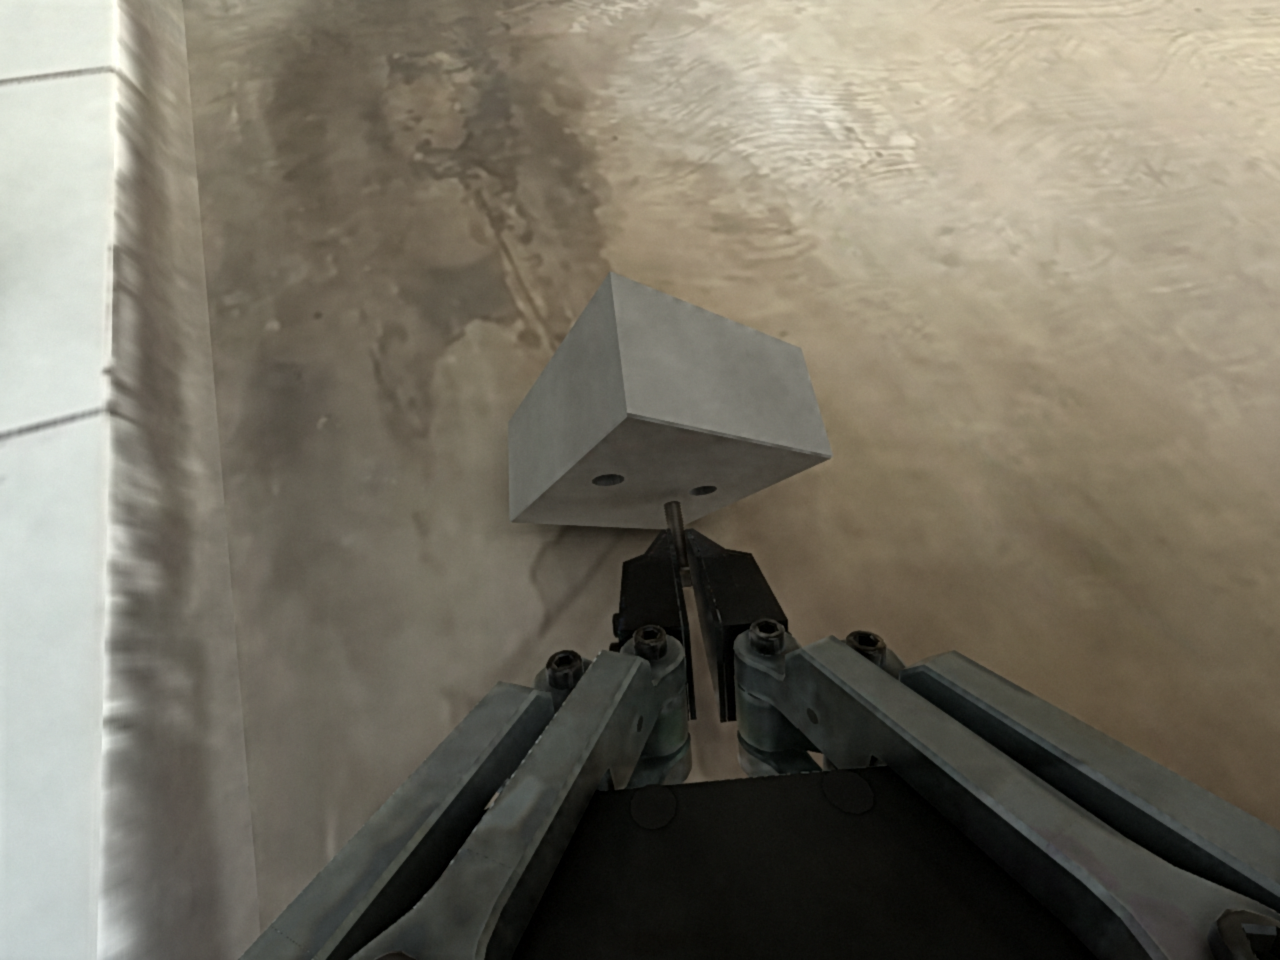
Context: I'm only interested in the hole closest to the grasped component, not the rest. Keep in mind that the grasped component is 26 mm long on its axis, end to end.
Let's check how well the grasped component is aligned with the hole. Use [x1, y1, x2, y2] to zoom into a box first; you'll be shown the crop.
[570, 460, 740, 630]
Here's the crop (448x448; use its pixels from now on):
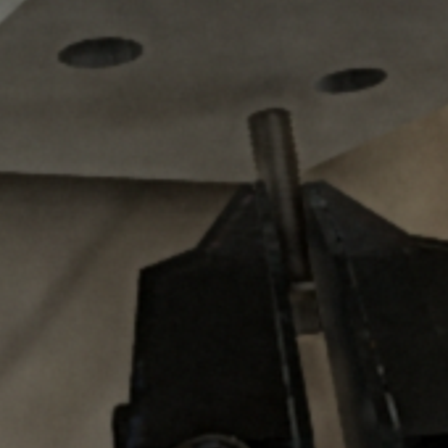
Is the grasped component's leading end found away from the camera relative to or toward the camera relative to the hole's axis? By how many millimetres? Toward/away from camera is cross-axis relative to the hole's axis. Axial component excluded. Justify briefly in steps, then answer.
Leading end at (269, 114), hole at (349, 81)
Gap along the axis ≈ 3.3 mm
Pushed straight in, it lands at (265, 88)
Its miss has a component of 6.5 px toward the camera
Scale that way ≈ 2.57 px/mm
Offset = 6.5 / 2.57 = 2.5 mm
=> 2.5 mm toward
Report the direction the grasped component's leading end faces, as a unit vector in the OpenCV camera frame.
[-0.12, -0.93, 0.34]
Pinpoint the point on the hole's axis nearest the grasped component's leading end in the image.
(354, 107)
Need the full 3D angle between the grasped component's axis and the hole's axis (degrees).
1
